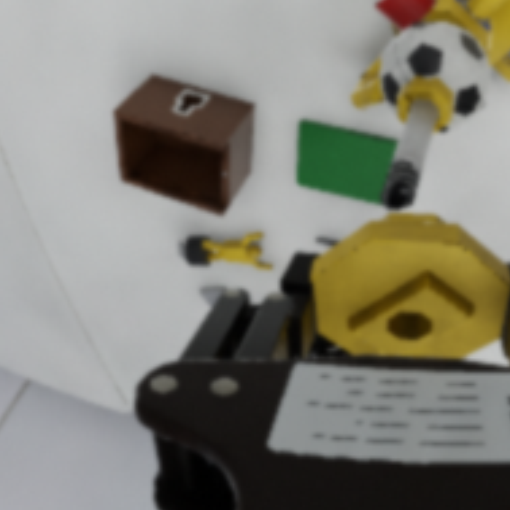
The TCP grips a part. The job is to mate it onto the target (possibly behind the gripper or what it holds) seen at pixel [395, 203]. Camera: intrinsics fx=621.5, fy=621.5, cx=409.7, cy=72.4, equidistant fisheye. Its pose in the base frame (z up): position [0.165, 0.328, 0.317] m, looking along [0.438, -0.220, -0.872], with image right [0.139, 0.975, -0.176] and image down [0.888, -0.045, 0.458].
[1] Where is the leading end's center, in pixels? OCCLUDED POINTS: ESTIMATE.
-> (411, 251)
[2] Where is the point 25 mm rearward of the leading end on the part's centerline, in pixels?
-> (409, 321)
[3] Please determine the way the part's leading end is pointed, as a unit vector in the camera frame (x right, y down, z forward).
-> [0.02, -0.46, 0.89]
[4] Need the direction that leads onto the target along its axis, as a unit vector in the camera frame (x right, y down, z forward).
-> [0.18, -0.46, 0.87]
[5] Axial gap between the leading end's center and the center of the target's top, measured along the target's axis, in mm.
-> 16.7 mm
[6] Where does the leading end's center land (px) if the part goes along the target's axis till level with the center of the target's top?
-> (421, 212)
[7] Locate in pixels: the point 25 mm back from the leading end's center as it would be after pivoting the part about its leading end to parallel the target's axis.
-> (393, 320)
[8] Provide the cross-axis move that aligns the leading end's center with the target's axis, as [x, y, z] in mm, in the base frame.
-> [-3.3, -7.4, 0.0]
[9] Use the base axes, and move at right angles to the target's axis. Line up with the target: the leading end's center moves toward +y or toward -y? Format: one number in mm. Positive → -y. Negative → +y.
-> +7.4
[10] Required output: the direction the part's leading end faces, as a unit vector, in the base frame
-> [-0.02, -0.16, -0.99]
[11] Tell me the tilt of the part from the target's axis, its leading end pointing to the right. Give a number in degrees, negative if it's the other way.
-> -9
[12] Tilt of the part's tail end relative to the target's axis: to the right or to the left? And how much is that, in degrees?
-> right, 9°
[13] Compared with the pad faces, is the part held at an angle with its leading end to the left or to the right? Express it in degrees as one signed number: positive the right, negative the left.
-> -1
